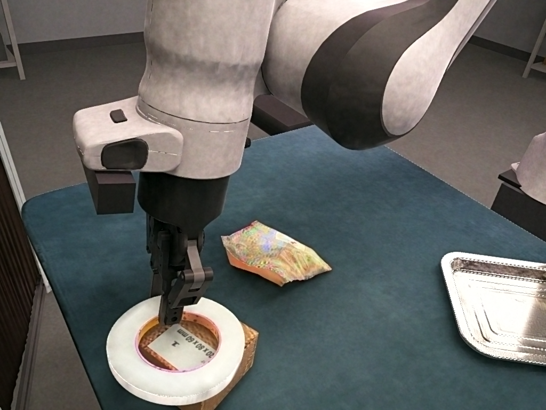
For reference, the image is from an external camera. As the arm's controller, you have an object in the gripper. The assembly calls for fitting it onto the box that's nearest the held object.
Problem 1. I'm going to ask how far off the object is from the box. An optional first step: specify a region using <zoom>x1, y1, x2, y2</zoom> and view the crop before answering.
<zoom>10, 140, 280, 410</zoom>
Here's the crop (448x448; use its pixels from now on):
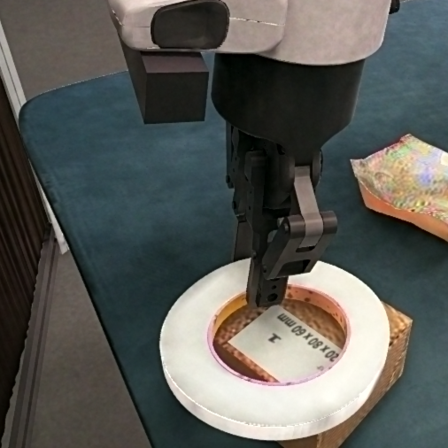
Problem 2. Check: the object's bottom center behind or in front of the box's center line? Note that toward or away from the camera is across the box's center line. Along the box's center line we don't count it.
in front
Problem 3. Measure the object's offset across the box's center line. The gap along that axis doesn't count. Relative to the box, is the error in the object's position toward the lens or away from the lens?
Toward the lens
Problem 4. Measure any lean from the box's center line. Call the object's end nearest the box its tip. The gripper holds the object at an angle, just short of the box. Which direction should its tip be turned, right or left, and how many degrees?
Right, 7.2 degrees
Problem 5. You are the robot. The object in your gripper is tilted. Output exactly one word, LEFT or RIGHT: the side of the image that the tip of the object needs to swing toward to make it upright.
RIGHT
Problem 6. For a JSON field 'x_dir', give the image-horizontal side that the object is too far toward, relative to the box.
left
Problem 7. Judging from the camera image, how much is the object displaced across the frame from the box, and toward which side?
10.0 mm toward the left
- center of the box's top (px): [296, 317]
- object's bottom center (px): [280, 343]
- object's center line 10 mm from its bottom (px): [282, 330]
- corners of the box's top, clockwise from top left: [176, 316], [279, 235], [413, 319], [319, 421]
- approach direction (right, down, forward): [-0.08, 0.81, 0.58]
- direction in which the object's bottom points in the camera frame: [-0.19, 0.85, 0.49]
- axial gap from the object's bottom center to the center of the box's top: 11.8 mm
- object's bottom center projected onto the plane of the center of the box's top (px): [281, 356]
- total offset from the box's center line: 28.2 mm
